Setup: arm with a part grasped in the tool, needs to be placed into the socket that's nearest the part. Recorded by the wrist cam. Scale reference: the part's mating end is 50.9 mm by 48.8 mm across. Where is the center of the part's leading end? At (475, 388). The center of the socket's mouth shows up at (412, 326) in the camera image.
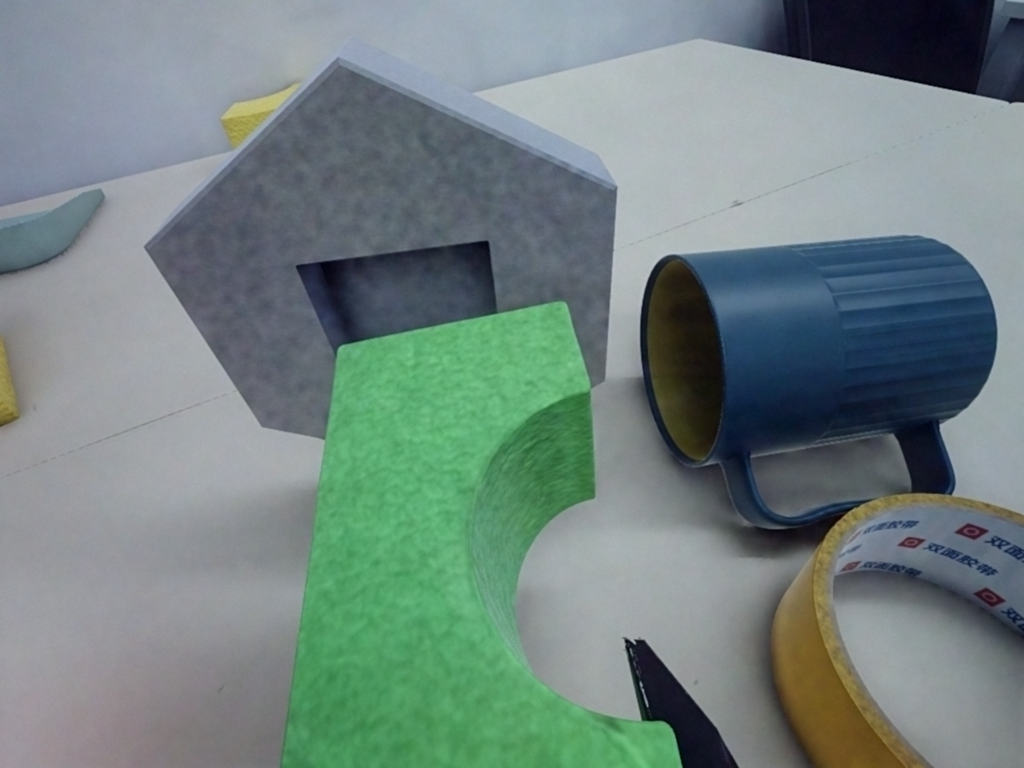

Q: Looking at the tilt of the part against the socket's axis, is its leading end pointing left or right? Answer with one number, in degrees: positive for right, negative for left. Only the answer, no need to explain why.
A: -1
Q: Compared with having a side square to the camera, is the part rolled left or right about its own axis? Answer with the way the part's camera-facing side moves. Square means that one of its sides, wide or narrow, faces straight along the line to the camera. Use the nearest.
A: Left
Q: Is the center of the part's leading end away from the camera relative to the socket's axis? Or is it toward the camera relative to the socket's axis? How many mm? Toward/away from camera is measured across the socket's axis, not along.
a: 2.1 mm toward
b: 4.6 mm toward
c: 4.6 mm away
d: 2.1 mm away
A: b
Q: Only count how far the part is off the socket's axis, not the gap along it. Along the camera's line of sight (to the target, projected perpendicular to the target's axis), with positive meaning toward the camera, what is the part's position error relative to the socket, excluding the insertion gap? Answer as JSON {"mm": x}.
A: {"mm": 4.6}
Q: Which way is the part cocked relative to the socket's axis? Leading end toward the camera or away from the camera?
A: Toward
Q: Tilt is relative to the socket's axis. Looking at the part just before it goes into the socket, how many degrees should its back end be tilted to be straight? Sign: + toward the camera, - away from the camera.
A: +8°
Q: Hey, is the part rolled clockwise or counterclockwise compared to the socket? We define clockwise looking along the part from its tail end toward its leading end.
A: Counterclockwise
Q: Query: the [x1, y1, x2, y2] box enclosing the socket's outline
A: [294, 240, 505, 395]
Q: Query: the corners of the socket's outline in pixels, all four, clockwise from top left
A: (294, 265), (488, 240), (505, 374), (351, 395)
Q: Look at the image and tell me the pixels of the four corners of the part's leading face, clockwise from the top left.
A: (337, 343), (565, 298), (579, 422), (410, 452)
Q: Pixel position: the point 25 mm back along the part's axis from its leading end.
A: (482, 477)
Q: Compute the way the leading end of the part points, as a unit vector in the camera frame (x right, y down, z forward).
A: [-0.11, -0.78, 0.61]
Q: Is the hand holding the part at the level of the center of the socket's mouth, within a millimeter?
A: No
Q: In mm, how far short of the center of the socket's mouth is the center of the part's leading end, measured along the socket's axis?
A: 31.6 mm
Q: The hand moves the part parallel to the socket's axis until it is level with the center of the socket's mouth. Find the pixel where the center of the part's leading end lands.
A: (469, 314)
